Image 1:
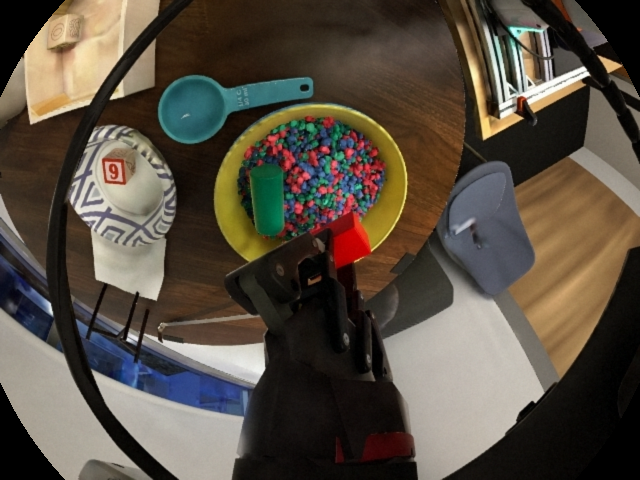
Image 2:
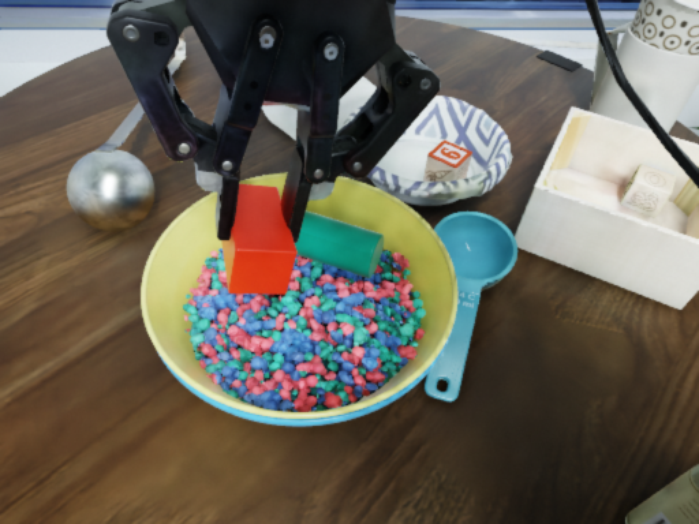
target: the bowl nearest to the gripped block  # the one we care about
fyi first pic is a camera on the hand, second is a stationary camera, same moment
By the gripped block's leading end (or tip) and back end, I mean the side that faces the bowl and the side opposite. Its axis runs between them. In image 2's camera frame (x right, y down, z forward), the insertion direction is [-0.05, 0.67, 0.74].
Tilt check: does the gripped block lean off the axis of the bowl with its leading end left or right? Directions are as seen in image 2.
Left
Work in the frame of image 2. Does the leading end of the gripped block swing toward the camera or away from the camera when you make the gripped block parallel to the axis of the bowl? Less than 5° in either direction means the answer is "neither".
Away
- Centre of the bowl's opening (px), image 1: (316, 206)
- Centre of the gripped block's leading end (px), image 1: (331, 237)
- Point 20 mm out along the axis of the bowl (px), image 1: (320, 219)
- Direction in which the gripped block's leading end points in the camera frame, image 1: [0.05, -0.56, 0.83]
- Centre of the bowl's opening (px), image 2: (304, 272)
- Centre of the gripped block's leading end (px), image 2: (250, 257)
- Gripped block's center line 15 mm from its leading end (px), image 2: (254, 235)
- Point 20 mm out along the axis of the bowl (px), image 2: (304, 248)
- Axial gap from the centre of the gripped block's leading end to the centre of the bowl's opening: 14 mm
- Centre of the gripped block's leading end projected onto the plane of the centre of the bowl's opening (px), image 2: (252, 273)
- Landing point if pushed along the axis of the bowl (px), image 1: (328, 228)
